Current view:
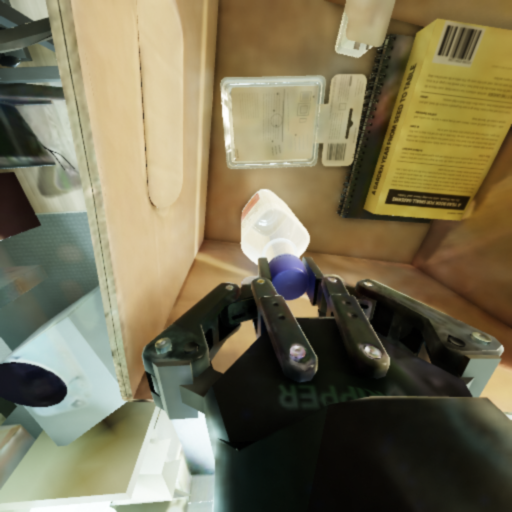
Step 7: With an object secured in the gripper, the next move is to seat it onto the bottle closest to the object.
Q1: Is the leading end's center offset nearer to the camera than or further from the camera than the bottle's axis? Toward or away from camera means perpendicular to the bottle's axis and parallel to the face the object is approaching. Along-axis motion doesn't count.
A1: Nearer

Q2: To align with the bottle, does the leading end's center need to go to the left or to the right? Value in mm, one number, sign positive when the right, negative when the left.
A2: +0.1

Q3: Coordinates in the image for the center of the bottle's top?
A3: (283, 264)

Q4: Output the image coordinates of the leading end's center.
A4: (284, 269)

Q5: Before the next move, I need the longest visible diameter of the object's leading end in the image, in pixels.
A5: 37 px

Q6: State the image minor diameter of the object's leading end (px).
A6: 32 px

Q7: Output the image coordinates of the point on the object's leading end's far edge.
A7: (289, 284)

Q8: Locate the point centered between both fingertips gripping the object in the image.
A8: (284, 267)

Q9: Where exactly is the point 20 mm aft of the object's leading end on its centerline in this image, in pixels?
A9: (288, 283)

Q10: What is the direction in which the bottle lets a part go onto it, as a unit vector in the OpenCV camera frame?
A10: [-0.05, -0.44, 0.90]

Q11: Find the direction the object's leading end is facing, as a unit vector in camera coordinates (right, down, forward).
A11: [-0.03, -0.45, 0.89]

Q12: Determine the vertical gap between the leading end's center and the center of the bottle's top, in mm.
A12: 12.9 mm

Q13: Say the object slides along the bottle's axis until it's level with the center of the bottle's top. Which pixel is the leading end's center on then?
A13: (282, 261)
